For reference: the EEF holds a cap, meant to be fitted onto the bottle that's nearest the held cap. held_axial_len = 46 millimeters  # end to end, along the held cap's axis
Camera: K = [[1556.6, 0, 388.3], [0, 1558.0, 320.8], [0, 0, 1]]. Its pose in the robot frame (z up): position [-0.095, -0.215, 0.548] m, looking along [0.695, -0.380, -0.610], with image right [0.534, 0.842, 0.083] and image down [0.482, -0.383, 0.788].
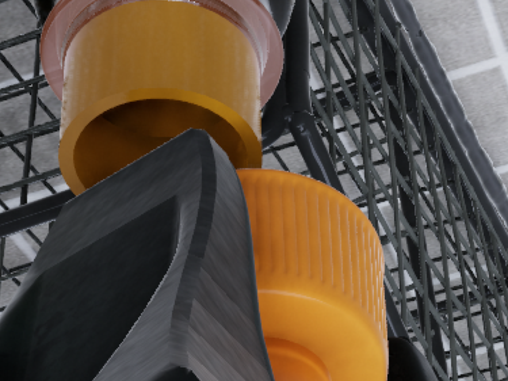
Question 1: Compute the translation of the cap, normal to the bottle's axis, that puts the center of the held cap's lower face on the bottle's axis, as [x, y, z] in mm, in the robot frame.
[-9.7, -6.4, 0.0]

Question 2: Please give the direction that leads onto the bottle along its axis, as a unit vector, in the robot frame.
[0.00, 0.00, -1.00]

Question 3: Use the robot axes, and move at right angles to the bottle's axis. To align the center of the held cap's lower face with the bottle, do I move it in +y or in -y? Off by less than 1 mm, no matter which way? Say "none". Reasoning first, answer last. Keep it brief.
Move right ≈ -11.0 mm, along [0.60, 0.80, 0.00]
Move away from the camera ≈ -3.9 mm, along [0.80, -0.60, 0.00]
y: -11.0 × 0.8 + -3.9 × -0.6 = -6.5 mm
So: -y

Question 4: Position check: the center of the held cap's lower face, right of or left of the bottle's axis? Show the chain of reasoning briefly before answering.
Leading end at (253, 270), bottle at (161, 161)
Gap along the axis ≈ 14.5 mm
Pushed straight on, it lands at (249, 182)
Its miss has a component of 87.8 px right
Scale that way ≈ 8.01 px/mm
Offset = 87.8 / 8.01 = 11.0 mm
So: Right

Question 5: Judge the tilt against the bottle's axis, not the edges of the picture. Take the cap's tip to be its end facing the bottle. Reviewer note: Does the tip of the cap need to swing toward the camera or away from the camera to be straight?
The tip needs to swing 9° toward the camera.

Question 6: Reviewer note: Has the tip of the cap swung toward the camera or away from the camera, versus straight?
The tip has swung 9° away from the camera.

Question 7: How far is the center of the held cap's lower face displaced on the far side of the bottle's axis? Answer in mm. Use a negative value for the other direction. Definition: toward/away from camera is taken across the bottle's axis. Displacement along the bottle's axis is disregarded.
3.9

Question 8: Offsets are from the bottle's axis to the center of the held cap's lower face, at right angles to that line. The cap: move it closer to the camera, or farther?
Closer

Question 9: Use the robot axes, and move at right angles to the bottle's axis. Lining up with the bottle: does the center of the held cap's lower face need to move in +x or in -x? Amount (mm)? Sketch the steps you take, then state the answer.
Move right ≈ -11.0 mm, along [0.60, 0.80, 0.00]
Move away from the camera ≈ -3.9 mm, along [0.80, -0.60, 0.00]
x: -11.0 × 0.6 + -3.9 × 0.8 = -9.7 mm
So: -x, 9.7 mm

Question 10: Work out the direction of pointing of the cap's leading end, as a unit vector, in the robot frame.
[0.13, -0.10, -0.99]
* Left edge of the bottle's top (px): (58, 162)
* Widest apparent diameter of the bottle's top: 205 px
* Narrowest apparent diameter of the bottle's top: 140 px
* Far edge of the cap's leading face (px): (252, 364)
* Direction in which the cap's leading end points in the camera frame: [-0.10, -0.68, 0.73]
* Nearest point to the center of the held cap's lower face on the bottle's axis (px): (161, 250)
